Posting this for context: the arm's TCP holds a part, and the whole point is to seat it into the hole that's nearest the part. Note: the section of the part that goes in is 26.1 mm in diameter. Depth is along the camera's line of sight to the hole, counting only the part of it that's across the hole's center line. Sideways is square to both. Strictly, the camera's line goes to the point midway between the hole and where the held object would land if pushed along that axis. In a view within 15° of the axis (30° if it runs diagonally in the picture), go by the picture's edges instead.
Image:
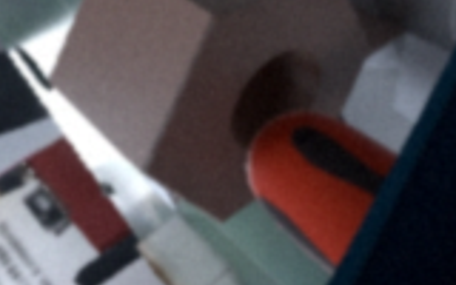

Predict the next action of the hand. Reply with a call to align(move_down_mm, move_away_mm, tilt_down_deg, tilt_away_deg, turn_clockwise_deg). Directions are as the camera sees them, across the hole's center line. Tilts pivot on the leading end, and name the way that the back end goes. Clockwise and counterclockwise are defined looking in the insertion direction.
align(-8.3, 0.4, 1, -4, 0)
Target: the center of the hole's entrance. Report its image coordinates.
(279, 100)
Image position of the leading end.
(267, 138)
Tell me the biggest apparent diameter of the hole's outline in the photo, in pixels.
118 px
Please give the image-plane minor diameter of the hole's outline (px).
67 px
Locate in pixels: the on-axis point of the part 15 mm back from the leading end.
(316, 174)
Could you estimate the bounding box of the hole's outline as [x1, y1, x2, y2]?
[231, 48, 320, 151]
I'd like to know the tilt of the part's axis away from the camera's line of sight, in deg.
60 degrees
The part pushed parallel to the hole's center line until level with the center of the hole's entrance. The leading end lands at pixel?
(255, 129)
